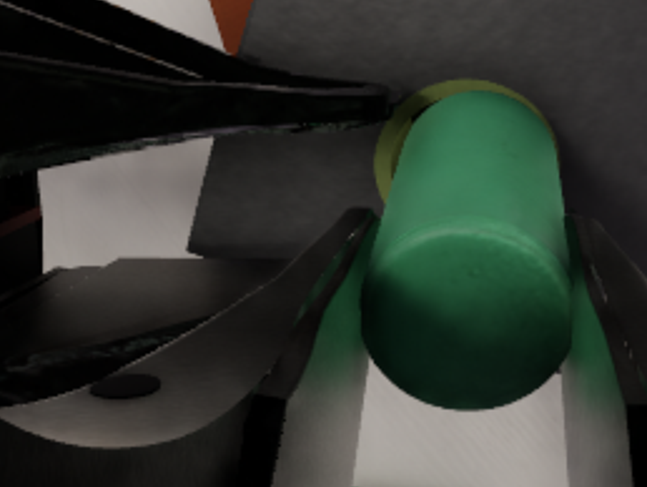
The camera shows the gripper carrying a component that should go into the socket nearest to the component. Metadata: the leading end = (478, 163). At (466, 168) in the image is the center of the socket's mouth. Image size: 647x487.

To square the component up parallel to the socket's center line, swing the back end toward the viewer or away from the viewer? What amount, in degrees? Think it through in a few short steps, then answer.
If it were straight, the component would be seen about 25° from end-on
It's seen about 21° from end-on
Its back end leans 25 - 21 = 4° toward the viewer, so its leading end points away from the viewer
Final answer: Away, 4 degrees
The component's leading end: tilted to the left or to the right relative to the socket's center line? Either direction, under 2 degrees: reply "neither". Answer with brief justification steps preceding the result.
Leading end at (478, 163)
50 mm back along its center line: (469, 283)
If it were straight, that would be at (470, 304)
The difference has a component of 1.8 px to the left
At about 6.8 px/mm, that's 1.8 / 6.8 = 0.3 mm
Its back end leans asin(0.3 / 50) = 0° that way
Final answer: neither
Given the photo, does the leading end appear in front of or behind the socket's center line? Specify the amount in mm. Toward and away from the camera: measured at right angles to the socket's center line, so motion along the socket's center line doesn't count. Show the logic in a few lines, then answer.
Leading end at (478, 163), socket at (466, 168)
Gap along the axis ≈ 5.4 mm
Pushed straight in, it lands at (479, 152)
Its miss has a component of 16.8 px toward the viewer
Scale that way ≈ 4.55 px/mm
Offset = 16.8 / 4.55 = 3.7 mm
Final answer: In front, 3.7 mm
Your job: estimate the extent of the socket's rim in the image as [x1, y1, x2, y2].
[390, 95, 543, 236]
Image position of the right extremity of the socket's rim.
(544, 174)
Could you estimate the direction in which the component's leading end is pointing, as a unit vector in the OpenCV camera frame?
[0.00, -0.38, 0.92]
